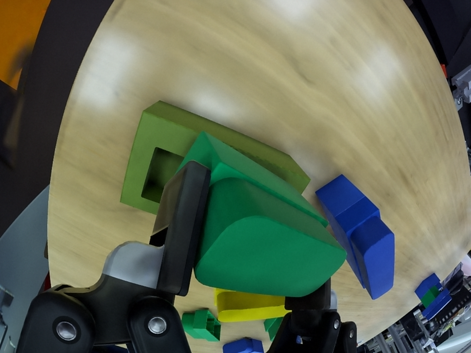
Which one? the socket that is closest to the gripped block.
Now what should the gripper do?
Swing the gripped block's rear end 9° to the left, pivoting on its leading end. Turn it 11° anticlockwise, as seen from its rear end. Shift the gripped block 0.020 m to the left and 0.008 m away from the viewer. Then slide it straight in.

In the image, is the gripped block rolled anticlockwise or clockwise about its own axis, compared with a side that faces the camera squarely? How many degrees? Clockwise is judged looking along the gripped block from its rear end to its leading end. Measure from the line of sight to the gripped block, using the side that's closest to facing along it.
27° anticlockwise
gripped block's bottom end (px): (236, 184)
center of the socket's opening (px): (201, 192)
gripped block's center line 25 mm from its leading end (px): (253, 212)
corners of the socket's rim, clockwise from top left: (155, 146), (264, 186), (238, 228), (140, 196)
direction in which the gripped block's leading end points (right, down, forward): [-0.28, -0.44, 0.85]
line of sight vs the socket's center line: 32°
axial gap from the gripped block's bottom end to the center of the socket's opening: 0.009 m
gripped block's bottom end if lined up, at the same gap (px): (200, 200)
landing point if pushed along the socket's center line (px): (234, 177)
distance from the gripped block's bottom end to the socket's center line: 0.021 m
